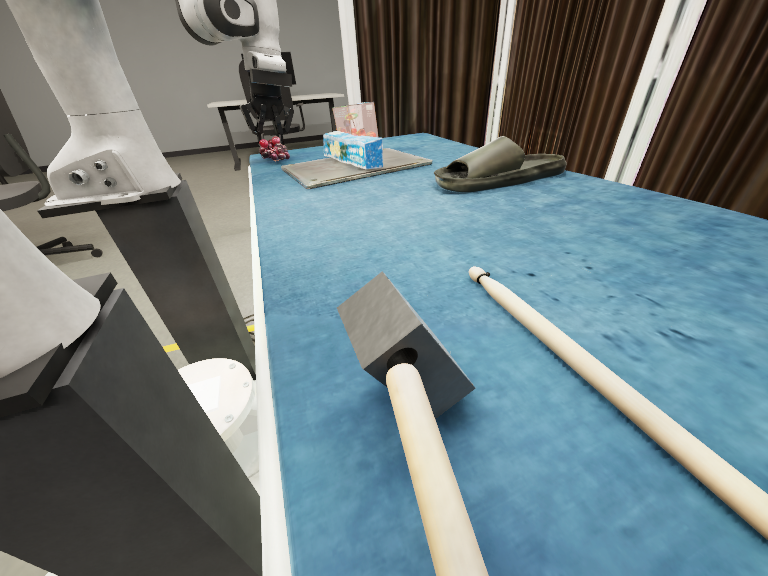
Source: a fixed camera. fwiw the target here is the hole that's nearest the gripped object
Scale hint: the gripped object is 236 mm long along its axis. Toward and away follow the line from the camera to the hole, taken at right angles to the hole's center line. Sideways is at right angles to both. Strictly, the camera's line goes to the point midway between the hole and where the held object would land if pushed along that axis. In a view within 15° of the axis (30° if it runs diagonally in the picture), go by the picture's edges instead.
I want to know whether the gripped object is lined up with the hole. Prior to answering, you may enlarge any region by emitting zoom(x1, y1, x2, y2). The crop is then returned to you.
zoom(320, 340, 490, 510)
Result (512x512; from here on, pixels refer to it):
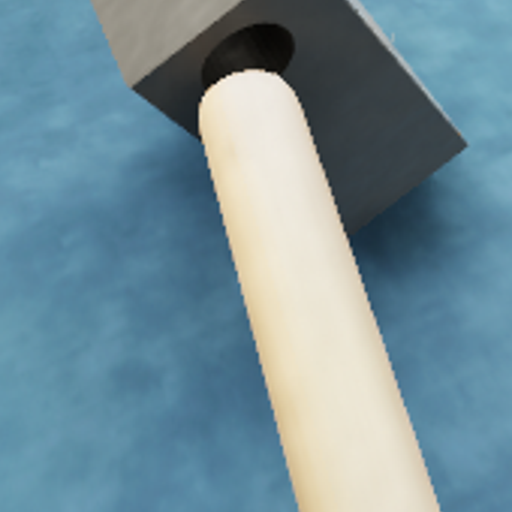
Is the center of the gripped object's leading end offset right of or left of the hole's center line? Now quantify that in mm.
3 mm left
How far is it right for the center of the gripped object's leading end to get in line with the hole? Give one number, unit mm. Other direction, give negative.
3
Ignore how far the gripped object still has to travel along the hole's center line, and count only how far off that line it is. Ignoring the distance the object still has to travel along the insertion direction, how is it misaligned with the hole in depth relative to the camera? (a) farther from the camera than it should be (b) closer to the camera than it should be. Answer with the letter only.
b
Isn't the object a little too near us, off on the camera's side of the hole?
Yes
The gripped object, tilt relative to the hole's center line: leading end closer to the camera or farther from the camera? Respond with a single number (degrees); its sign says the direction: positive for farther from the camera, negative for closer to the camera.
-10
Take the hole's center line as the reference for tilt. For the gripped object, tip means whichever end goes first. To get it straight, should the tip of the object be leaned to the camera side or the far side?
Lean it 10° to the far side.
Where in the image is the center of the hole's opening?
(248, 62)
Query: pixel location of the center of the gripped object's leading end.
(240, 85)
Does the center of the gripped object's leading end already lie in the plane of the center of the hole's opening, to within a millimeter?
no
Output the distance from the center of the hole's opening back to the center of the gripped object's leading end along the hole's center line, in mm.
6
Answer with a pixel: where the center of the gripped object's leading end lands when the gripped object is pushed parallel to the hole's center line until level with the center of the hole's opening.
(224, 57)
